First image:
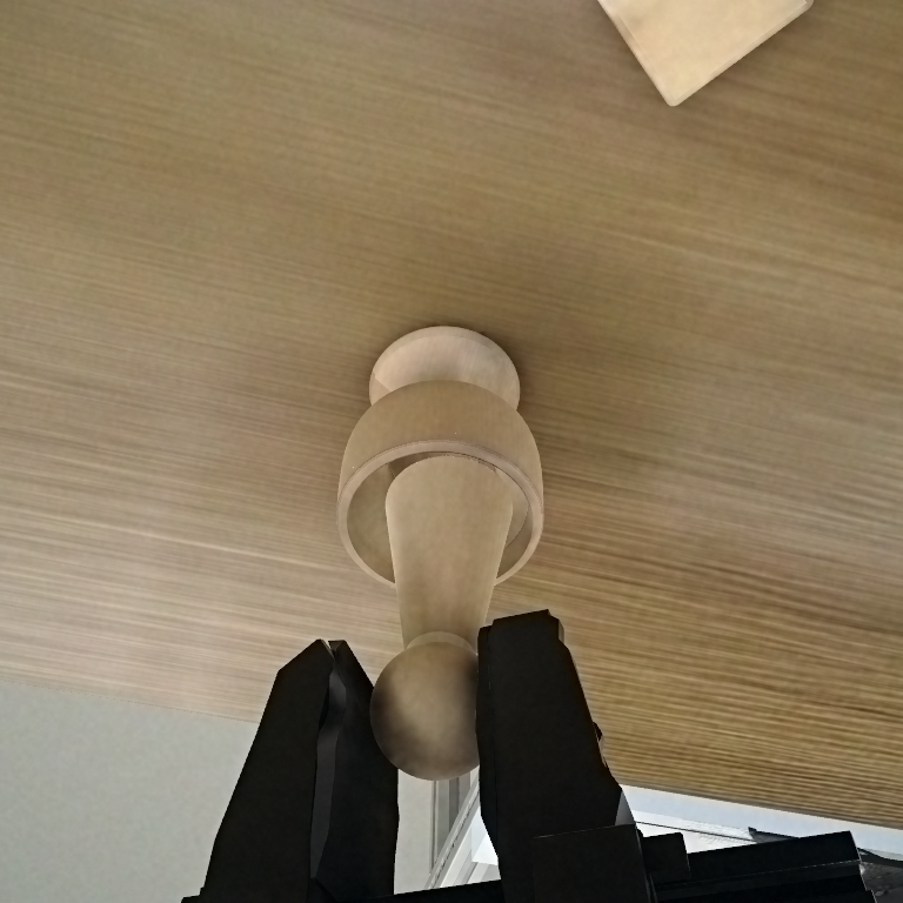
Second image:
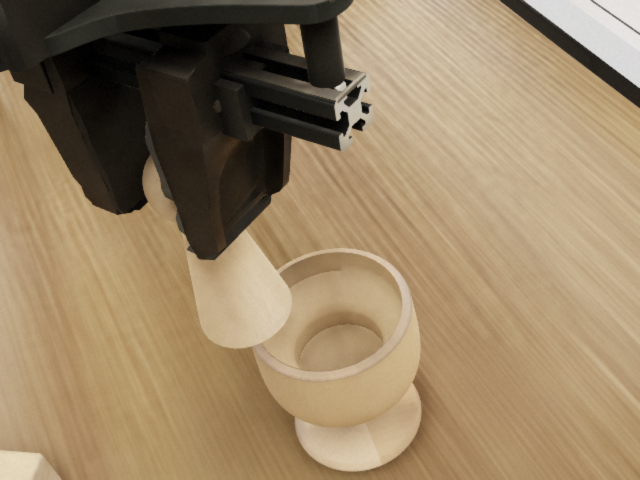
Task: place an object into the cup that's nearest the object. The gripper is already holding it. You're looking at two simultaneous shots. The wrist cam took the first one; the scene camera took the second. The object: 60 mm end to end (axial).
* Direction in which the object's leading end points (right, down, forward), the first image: [0.03, -0.56, 0.82]
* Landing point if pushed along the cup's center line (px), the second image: (263,352)
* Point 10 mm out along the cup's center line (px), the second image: (321,287)
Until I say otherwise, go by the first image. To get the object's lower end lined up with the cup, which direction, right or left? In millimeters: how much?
1.8 mm left
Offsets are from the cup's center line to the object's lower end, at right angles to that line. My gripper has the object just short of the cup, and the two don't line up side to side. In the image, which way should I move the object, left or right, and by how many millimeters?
Left, 1.8 mm
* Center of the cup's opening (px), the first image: (439,525)
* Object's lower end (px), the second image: (245,308)
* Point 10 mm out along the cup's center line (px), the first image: (439,555)
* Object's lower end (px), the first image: (449,507)
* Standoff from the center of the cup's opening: 19.9 mm
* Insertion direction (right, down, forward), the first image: [0.01, -0.59, 0.80]
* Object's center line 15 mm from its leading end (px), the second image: (230,274)
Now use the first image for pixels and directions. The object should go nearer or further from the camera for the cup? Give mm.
Further, 22.1 mm.
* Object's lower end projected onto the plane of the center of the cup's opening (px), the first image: (450,447)
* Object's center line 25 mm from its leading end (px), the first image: (443,596)
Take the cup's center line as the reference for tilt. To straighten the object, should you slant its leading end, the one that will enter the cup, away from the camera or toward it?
toward
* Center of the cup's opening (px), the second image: (328,309)
